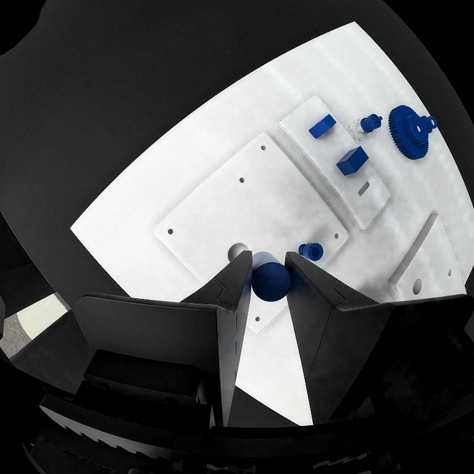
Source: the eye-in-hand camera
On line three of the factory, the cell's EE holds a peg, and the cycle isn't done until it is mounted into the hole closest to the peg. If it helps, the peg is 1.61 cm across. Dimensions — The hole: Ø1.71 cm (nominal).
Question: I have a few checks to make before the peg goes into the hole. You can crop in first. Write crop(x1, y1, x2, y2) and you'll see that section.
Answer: crop(200, 220, 360, 380)
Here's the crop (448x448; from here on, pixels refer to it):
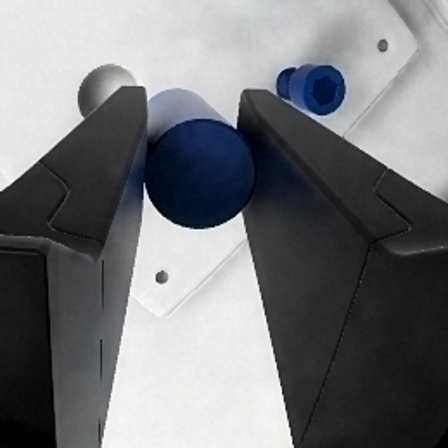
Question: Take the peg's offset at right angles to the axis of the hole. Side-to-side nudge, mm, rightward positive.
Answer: -7.7 mm
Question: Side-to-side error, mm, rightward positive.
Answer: 7.7 mm
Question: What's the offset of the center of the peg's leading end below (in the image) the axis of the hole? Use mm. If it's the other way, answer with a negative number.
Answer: 2.6
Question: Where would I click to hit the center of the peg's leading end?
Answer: (176, 125)
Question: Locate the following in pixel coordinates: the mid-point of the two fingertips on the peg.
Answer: (181, 117)
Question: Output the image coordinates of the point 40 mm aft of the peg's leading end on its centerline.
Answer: (195, 163)
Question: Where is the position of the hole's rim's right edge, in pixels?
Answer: (145, 97)
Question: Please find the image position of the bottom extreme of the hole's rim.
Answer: (112, 132)
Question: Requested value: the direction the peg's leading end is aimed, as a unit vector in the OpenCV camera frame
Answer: [0.03, -0.03, 1.00]
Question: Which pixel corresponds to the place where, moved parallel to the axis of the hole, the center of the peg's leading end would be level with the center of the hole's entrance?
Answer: (141, 107)
